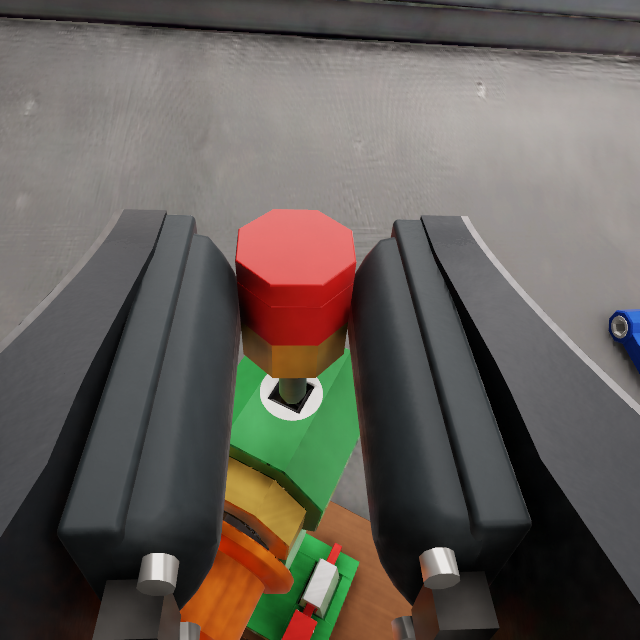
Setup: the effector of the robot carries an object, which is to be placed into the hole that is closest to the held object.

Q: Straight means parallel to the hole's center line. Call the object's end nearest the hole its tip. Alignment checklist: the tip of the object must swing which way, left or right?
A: left

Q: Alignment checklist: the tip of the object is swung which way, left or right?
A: right

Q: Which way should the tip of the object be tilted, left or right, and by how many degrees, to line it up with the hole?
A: Left, 4 degrees

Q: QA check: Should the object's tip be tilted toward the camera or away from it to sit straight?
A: The tip should be tilted 4° away from the camera.

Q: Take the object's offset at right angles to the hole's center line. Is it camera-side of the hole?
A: Yes.
